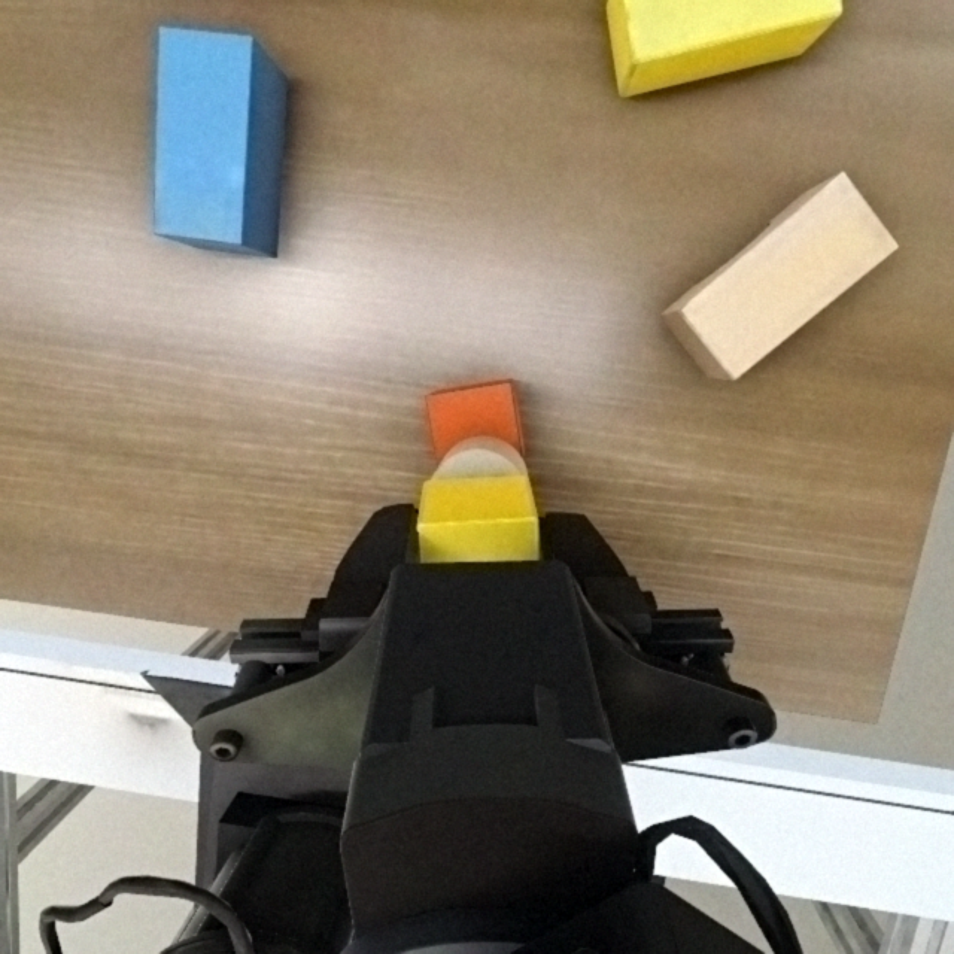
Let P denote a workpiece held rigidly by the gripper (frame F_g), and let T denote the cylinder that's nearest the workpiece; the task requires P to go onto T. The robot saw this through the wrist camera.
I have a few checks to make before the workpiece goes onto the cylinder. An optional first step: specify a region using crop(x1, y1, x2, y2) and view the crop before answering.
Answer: crop(350, 370, 600, 620)
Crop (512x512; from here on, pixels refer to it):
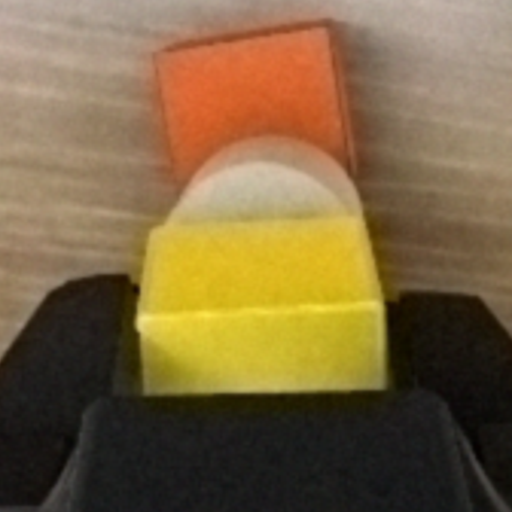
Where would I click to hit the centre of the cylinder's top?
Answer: (260, 266)
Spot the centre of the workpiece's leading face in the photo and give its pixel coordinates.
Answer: (262, 316)
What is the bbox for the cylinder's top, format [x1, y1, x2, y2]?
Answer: [156, 163, 364, 366]
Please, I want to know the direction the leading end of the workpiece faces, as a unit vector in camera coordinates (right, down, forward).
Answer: [-0.01, -0.35, 0.94]
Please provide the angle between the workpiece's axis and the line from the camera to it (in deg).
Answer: 25
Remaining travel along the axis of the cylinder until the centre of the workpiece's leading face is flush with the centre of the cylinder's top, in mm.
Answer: Hard to tell when looking along the axis: roughly 0 to 16 mm. A side view would settle it.
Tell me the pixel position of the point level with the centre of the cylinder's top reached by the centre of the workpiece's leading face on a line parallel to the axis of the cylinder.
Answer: (264, 309)
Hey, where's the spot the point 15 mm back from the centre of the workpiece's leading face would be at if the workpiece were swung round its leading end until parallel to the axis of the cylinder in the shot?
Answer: (254, 347)
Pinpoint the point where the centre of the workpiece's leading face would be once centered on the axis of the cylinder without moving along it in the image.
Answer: (258, 273)
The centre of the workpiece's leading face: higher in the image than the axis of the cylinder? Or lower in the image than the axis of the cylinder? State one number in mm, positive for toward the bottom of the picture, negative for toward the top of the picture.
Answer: 6.3
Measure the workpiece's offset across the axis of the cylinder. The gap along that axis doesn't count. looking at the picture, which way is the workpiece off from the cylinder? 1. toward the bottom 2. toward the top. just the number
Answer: 1
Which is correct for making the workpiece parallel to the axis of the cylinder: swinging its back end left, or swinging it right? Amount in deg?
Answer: 4° left
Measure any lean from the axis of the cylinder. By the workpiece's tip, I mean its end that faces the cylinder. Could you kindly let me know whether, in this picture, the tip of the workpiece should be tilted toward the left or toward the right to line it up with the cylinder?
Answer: The tip should be tilted toward the right.
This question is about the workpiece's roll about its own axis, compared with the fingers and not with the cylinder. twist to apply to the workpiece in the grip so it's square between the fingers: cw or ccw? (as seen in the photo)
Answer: cw
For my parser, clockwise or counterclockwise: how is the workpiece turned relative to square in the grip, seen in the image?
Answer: counterclockwise
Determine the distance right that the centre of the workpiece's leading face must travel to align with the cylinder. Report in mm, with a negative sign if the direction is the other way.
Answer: -0.6
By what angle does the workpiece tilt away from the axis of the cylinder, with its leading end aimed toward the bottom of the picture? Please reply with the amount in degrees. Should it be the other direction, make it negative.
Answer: -10
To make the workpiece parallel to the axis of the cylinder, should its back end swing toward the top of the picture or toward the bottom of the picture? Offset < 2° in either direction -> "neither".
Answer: Up
